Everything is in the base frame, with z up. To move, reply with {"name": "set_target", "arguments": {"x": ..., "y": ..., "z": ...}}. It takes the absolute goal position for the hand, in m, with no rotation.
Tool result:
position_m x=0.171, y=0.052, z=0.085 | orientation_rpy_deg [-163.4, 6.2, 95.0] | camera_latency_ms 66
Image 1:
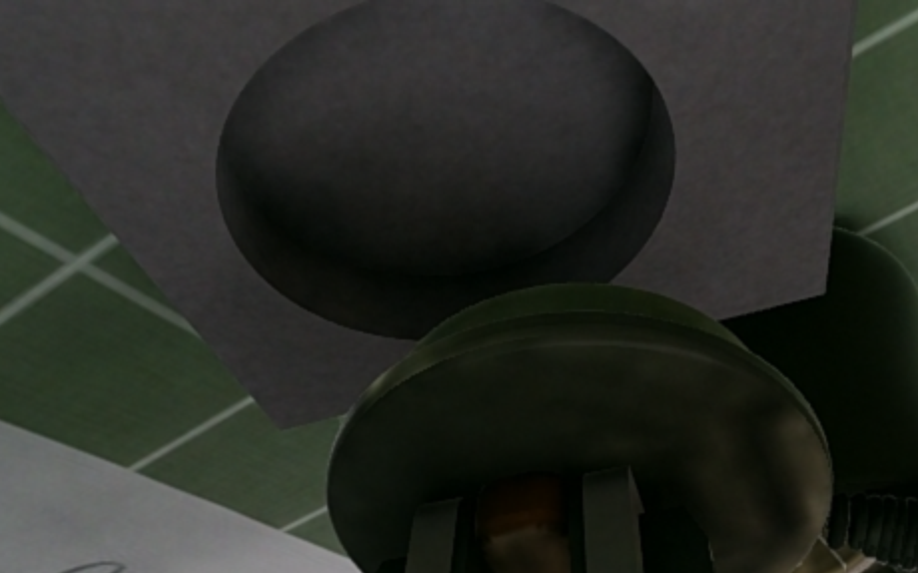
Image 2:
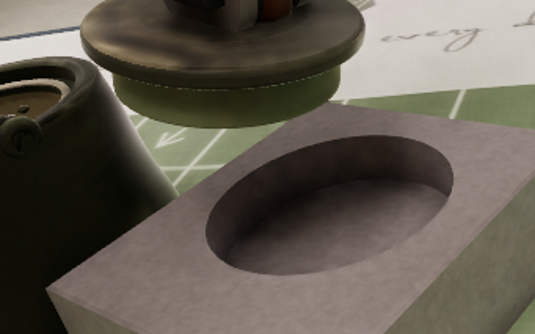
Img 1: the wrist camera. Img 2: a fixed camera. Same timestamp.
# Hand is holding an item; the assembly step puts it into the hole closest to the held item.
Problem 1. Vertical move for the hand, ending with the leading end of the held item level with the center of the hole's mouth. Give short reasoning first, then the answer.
Now at x=0.171, y=0.052, z=0.085
Move by x=0.000, y=0.000, z=-0.034
x: 0.171 + 0.000 = 0.171
y: 0.052 + 0.000 = 0.052
z: 0.085 - 0.034 = 0.051
=> {"name": "set_target", "arguments": {"x": 0.171, "y": 0.052, "z": 0.051}}
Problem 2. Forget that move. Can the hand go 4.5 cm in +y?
{"name": "set_target", "arguments": {"x": 0.171, "y": 0.097, "z": 0.085}}
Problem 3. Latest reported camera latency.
66 ms
